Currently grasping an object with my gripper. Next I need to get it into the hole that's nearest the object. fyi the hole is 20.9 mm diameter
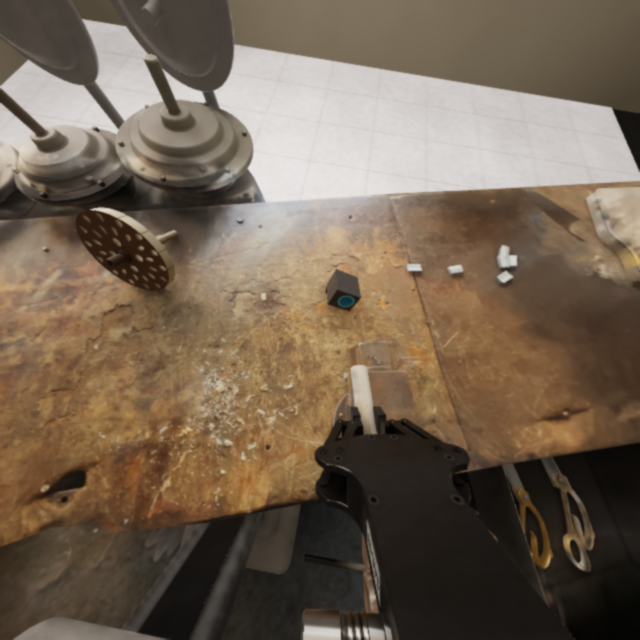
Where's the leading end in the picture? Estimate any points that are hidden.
[358, 367]
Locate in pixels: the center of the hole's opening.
[346, 301]
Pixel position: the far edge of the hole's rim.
[346, 306]
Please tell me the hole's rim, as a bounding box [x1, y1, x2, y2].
[339, 296, 352, 306]
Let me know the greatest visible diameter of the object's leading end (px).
17 px
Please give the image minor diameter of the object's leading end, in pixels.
5 px
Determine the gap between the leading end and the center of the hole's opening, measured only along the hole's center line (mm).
116 mm
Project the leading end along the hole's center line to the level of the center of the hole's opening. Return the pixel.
[349, 295]
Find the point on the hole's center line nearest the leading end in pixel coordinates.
[353, 372]
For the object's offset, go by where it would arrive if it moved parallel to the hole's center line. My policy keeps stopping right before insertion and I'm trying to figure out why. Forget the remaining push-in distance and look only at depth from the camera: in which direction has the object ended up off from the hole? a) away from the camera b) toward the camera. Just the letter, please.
b
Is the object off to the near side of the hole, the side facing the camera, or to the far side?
near
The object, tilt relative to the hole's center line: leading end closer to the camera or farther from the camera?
closer
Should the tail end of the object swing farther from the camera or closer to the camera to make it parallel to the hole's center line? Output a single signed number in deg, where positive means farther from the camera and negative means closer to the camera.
-5
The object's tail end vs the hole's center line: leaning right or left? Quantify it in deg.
right, 1 degree
